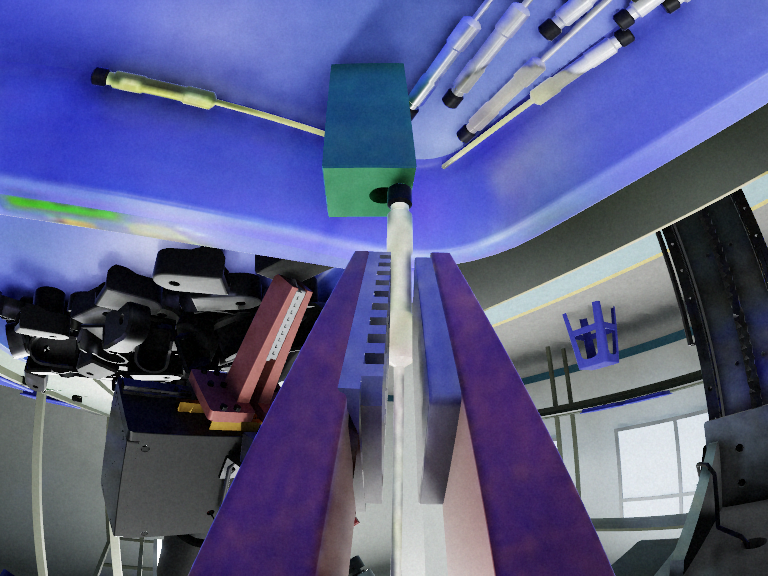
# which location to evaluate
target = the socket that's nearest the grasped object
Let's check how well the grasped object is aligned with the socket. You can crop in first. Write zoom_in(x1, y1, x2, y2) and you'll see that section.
zoom_in(320, 140, 510, 330)
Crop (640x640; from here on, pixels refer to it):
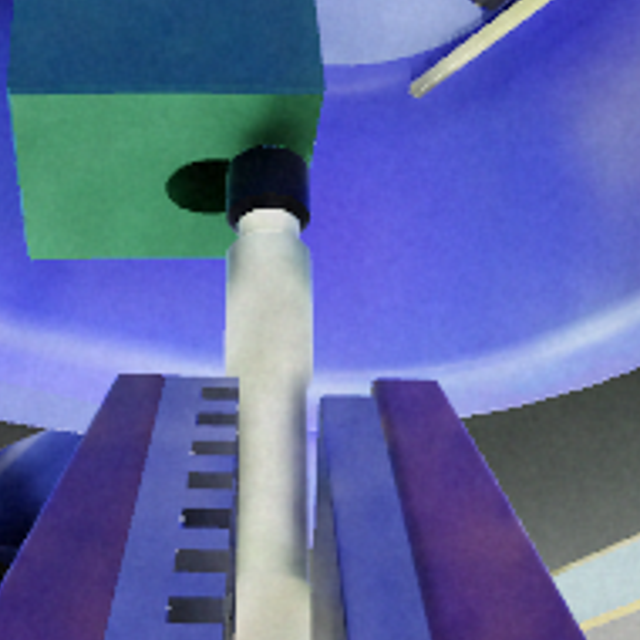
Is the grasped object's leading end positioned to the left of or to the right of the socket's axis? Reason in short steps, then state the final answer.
Leading end at (268, 164), socket at (212, 187)
Gap along the axis ≈ 1.2 mm
Pushed straight in, it lands at (267, 151)
Its miss has a component of 56.6 px to the right
Scale that way ≈ 13.57 px/mm
Offset = 56.6 / 13.57 = 4.2 mm
So: right
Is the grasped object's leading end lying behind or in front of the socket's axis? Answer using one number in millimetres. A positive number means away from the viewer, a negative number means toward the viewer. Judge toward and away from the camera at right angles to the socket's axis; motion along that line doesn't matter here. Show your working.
Leading end at (268, 164), socket at (212, 187)
Gap along the axis ≈ 1.2 mm
Pushed straight in, it lands at (267, 151)
Its miss has a component of 32.7 px toward the viewer
Scale that way ≈ 8.17 px/mm
Offset = 32.7 / 8.17 = 4.0 mm
So: -4.0
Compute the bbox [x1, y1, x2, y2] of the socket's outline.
[166, 158, 260, 214]
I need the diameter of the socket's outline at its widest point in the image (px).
94
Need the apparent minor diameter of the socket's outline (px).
56
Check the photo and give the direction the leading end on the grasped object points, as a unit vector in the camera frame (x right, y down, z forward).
[0.02, -0.91, 0.40]
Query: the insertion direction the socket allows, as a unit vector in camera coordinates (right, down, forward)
[-0.04, -0.92, 0.39]
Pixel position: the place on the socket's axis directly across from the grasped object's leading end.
(213, 199)
